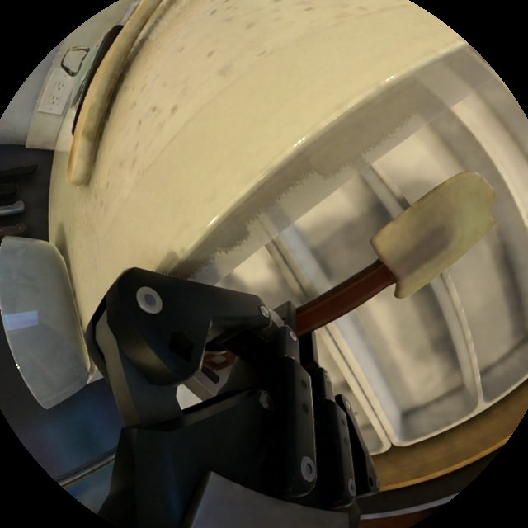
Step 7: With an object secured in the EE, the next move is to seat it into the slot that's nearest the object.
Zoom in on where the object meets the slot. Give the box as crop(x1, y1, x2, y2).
crop(140, 310, 240, 410)
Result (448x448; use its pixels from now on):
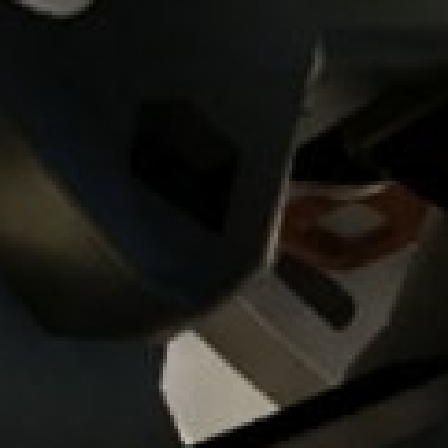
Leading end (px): (297, 242)
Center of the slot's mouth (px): (316, 288)
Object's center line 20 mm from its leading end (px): (355, 219)
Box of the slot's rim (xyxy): [269, 239, 361, 337]
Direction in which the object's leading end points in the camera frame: [-0.72, 0.54, 0.43]
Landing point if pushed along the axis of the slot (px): (277, 250)
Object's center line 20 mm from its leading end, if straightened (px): (355, 219)

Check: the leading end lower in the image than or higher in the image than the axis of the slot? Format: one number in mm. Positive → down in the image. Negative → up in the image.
-10.4

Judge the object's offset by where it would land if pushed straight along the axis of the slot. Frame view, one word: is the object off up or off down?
up

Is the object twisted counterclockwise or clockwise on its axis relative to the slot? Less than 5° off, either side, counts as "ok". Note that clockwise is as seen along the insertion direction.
Counterclockwise

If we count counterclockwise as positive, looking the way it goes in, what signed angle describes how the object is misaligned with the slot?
8.4°

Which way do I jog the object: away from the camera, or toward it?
away
